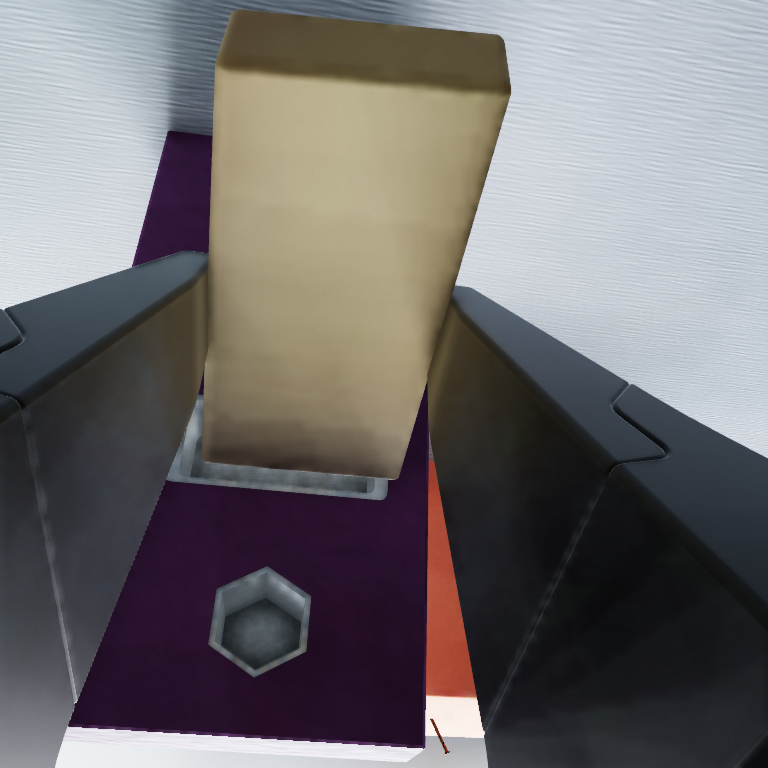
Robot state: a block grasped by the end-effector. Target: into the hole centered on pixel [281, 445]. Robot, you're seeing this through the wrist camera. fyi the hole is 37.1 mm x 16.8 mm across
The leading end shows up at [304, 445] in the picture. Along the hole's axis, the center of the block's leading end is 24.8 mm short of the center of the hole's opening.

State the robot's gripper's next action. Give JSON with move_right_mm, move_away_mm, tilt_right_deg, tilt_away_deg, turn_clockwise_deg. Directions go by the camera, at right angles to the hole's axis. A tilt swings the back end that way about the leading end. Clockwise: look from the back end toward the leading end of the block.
{"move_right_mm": -3.9, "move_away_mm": 12.1, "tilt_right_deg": 1, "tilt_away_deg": -8, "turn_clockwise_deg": 0}
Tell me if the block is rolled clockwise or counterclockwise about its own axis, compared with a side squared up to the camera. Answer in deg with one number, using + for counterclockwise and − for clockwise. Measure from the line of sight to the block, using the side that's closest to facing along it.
-2
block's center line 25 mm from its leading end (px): [312, 340]
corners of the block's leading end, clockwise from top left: [212, 408], [399, 427], [398, 482], [200, 464]
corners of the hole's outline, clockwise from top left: [192, 398], [378, 417], [374, 494], [177, 476]
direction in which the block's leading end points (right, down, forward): [-0.12, 0.63, 0.76]
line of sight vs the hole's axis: 27 degrees
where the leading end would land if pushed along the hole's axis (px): [297, 504]
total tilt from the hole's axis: 8 degrees
